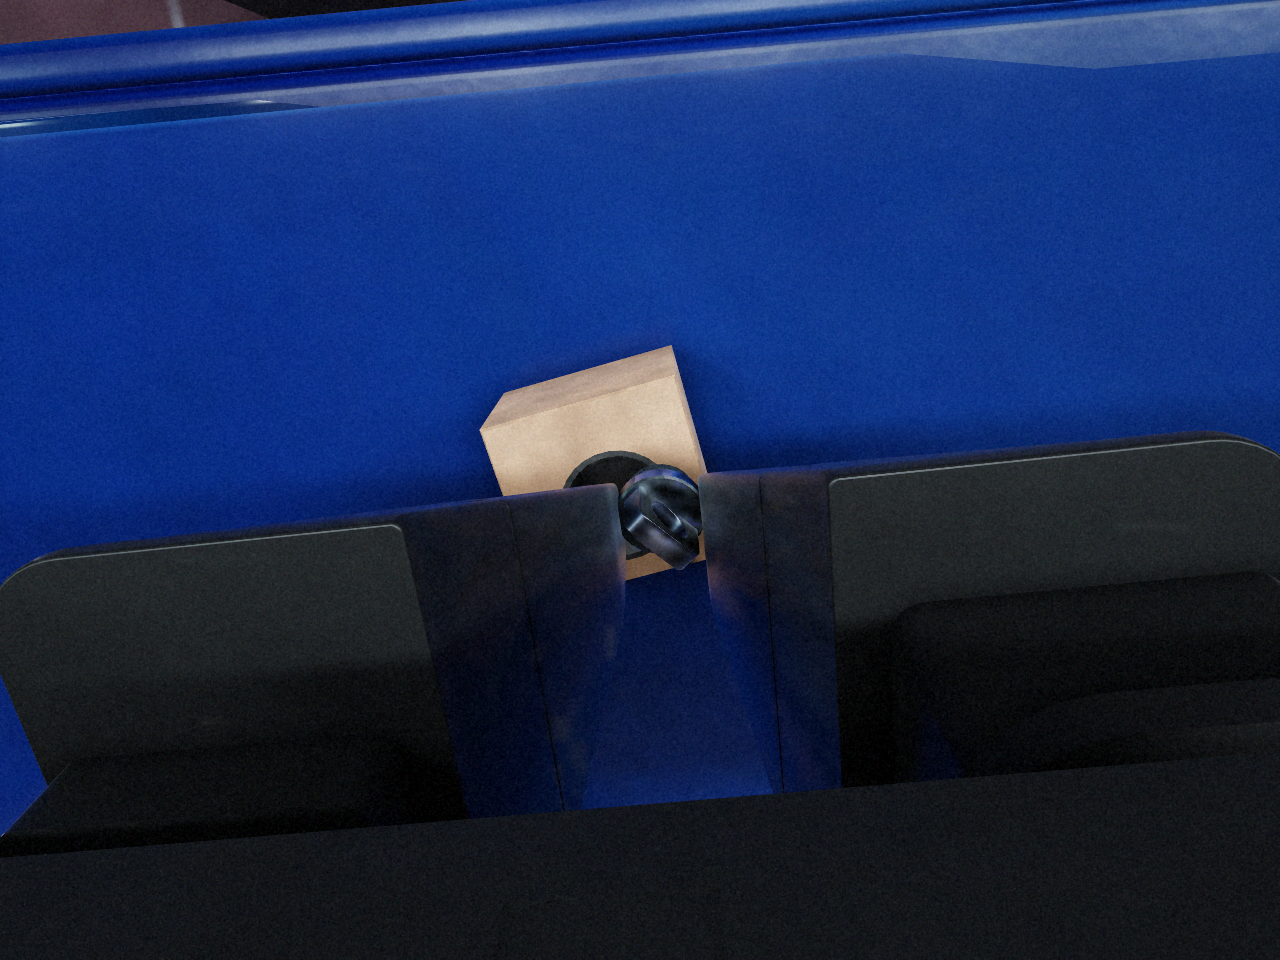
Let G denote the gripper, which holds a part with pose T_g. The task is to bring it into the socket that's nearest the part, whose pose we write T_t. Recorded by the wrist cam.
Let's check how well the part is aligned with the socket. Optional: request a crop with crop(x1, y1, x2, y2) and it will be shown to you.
crop(480, 270, 840, 630)
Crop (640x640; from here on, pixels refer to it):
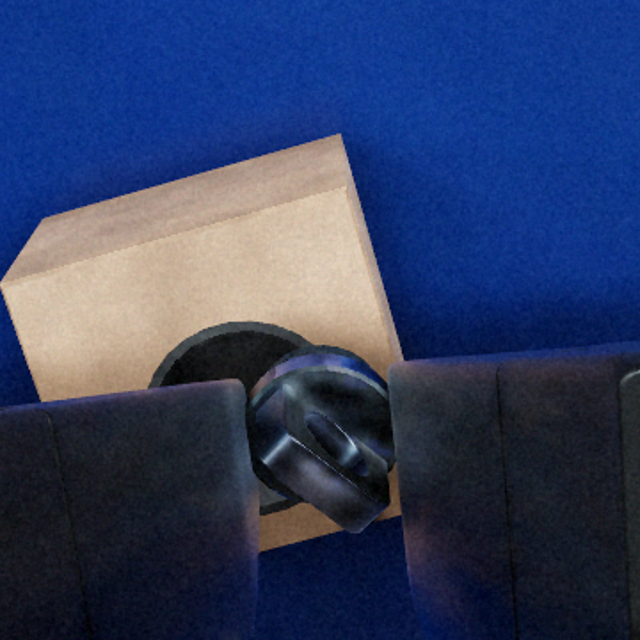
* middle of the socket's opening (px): [246, 420]
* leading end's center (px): [320, 399]
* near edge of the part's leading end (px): [323, 343]
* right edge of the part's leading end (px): [383, 400]
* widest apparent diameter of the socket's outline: 186 px
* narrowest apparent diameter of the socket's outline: 174 px
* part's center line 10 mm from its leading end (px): [322, 463]
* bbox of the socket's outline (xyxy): [154, 331, 339, 506]
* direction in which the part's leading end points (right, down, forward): [0.00, -0.47, 0.88]
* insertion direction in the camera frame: [0.01, -0.32, 0.95]
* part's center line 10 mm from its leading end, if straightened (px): [321, 443]
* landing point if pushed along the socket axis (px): [319, 351]
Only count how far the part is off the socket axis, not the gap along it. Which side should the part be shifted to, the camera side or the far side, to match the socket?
The far side, 6.8 mm.
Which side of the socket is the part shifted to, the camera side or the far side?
The camera side, 6.8 mm.
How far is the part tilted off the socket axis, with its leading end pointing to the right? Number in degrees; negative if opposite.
-1
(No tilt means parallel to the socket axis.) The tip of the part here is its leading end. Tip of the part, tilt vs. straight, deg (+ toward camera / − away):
10°
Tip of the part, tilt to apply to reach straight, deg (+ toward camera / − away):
-10°
